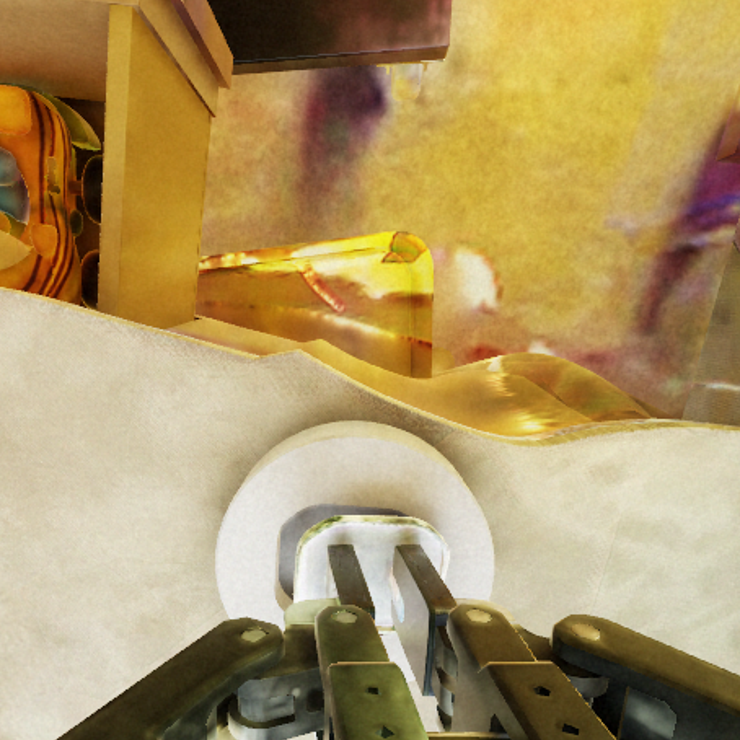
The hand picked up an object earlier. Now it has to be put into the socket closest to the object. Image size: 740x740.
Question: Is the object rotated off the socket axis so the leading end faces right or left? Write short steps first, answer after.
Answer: Leading end at (368, 573)
10 mm back along its center line: (374, 594)
If it were straight, that would be at (369, 588)
The difference has a component of 4.6 px right
At about 3.94 px/mm, that's 4.6 / 3.94 = 1.2 mm
Its rear end leans asin(1.2 / 10) = 7° that way, so its leading end points left
Final answer: Left

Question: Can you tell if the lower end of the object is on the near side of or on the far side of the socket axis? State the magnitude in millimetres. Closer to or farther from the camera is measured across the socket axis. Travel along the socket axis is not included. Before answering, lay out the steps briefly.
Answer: Leading end at (368, 573), socket at (350, 571)
Gap along the axis ≈ 5.0 mm
Pushed straight in, it lands at (367, 566)
Its miss has a component of 4.8 px to the near side
Scale that way ≈ 3.33 px/mm
Offset = 4.8 / 3.33 = 1.4 mm
Final answer: 1.4 mm to the near side

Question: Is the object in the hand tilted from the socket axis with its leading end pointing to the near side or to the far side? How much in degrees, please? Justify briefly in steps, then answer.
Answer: Leading end at (368, 573)
10 mm back along its center line: (374, 594)
If it were straight, that would be at (369, 588)
The difference has a component of 6.9 px to the far side
At about 3.58 px/mm, that's 6.9 / 3.58 = 1.9 mm
Its rear end leans asin(1.9 / 10) = 11° that way, so its leading end points to the near side
Final answer: 11° to the near side
